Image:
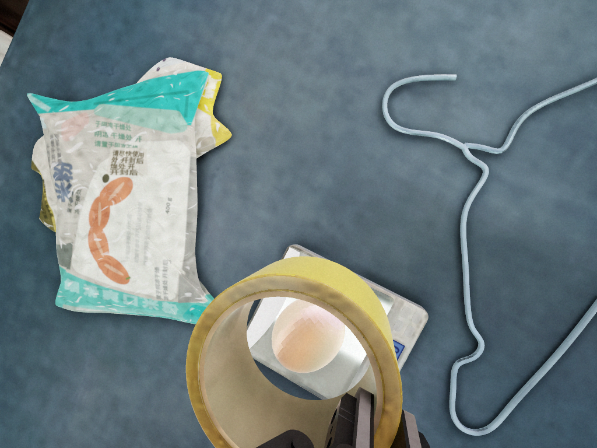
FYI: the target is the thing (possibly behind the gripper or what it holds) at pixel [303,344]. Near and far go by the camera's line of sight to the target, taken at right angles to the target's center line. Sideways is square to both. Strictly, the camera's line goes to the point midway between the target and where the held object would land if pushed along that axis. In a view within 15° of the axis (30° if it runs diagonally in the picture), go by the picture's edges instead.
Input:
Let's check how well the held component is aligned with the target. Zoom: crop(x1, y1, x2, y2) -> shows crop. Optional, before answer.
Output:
crop(180, 168, 460, 448)
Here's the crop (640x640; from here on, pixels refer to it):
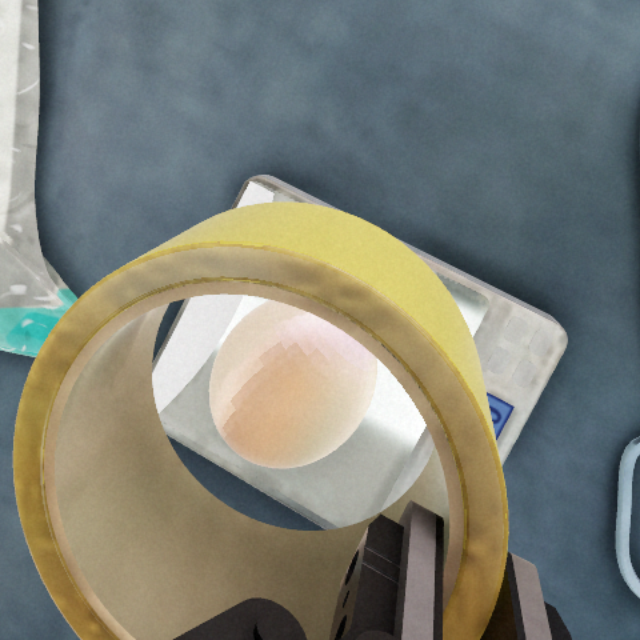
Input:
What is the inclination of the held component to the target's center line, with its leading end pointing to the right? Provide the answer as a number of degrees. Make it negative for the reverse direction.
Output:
0
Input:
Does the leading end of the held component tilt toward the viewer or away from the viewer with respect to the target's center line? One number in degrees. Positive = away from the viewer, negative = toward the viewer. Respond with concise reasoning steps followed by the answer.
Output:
If it were straight, the held component would be seen about 21° from end-on
It's seen about 26° from end-on
Its back end leans 26 - 21 = 5° away from the viewer, so its leading end points toward the viewer
Final answer: -5
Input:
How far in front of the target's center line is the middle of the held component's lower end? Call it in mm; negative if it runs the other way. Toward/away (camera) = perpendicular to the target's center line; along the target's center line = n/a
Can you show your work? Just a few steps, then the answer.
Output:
Leading end at [290, 385], target at [283, 402]
Gap along the axis ≈ 10.5 mm
Pushed straight on, it lands at [295, 373]
Its miss has a component of 31.5 px toward the viewer
Scale that way ≈ 3.4 px/mm
Offset = 31.5 / 3.4 = 9.3 mm
Final answer: +9.3
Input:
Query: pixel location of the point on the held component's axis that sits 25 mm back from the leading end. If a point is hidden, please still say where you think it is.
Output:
[269, 430]
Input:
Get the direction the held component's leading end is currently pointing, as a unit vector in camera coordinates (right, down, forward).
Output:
[0.22, -0.05, 0.97]
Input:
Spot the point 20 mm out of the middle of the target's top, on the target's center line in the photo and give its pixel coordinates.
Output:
[270, 430]
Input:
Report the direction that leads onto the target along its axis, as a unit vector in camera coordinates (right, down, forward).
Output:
[0.18, 0.04, 0.98]
